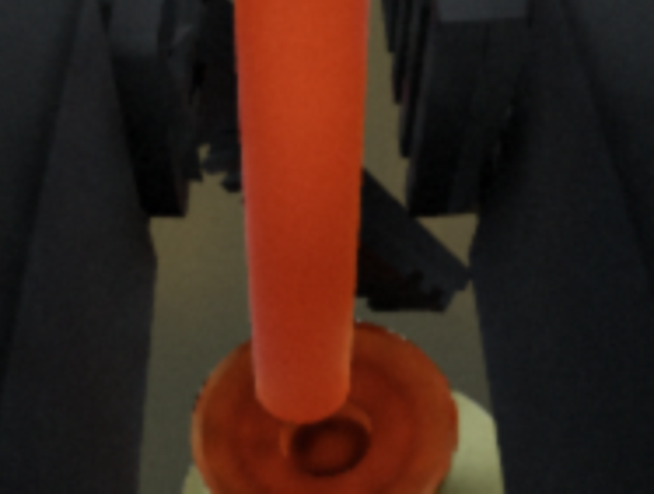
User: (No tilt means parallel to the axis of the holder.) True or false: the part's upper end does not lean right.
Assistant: false
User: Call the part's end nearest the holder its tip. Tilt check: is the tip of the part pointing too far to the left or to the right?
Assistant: left
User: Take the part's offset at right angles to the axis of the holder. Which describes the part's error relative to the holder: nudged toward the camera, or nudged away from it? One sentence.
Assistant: It's nudged away from the camera.
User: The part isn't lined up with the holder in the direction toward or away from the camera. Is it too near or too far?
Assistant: Too far
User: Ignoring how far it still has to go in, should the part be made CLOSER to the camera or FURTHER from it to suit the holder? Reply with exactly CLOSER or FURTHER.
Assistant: CLOSER
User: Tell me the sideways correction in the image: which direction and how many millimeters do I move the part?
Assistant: Right, 0.8 mm
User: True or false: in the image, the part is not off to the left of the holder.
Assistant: False
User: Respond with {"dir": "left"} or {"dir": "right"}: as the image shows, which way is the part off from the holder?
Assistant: {"dir": "left"}
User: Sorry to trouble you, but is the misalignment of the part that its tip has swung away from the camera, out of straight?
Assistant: No
